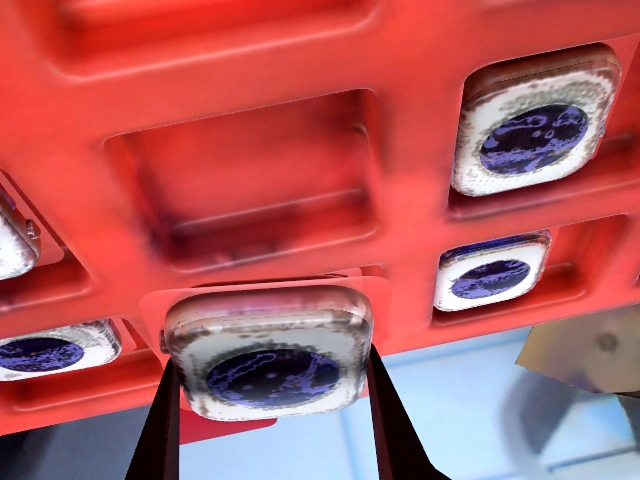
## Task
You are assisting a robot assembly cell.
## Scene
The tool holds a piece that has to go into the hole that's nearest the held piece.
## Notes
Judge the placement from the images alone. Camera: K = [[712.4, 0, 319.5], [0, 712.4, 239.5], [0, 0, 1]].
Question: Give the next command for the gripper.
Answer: Tilt the piece's back end 6 degrees right and 6 degrees away from the camera, pivoting on its leading end. Roll it 6 degrees counterclockwise, as seen from its back end. Move the piece 2.6 mm right. Then push it straight in.
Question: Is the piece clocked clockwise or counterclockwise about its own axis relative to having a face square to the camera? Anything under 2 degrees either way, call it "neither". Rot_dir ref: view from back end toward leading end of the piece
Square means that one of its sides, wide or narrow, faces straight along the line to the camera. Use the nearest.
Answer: neither
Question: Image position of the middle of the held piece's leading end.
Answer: (271, 334)
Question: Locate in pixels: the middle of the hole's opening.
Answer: (259, 194)
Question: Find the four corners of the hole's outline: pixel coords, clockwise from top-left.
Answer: (86, 143), (385, 82), (384, 232), (166, 277)
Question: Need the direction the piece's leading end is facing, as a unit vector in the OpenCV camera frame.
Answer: [-0.09, -0.81, 0.59]
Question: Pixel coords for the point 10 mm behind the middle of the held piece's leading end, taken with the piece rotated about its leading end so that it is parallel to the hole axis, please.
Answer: (279, 381)
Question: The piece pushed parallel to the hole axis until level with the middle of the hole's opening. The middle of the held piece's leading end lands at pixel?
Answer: (248, 197)
